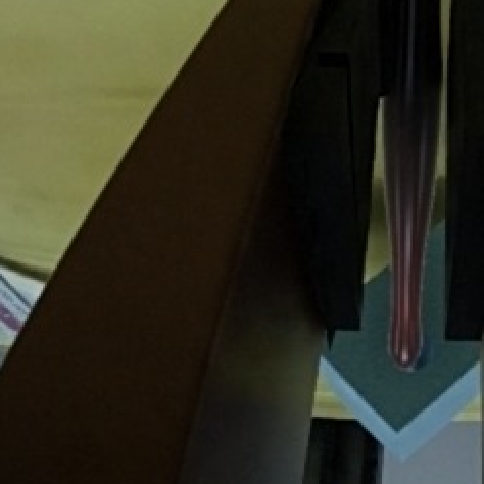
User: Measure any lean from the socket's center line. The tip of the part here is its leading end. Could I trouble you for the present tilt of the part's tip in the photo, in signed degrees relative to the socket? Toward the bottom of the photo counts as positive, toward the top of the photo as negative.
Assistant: +19°
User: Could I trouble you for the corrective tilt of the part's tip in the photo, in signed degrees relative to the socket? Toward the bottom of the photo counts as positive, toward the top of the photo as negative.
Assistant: -19°
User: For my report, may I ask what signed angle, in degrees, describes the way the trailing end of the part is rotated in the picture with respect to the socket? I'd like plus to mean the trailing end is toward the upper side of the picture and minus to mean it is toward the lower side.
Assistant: +19°
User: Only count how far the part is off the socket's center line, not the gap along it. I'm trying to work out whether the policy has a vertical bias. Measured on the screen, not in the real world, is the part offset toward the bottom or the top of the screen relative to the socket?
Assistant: Bottom
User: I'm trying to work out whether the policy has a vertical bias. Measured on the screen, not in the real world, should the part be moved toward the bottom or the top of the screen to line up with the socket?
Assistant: Top
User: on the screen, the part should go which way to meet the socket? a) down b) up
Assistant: b
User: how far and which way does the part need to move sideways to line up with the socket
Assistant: 0.9 mm right
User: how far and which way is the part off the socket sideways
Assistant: 0.9 mm left
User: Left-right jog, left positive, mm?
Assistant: -0.9 mm
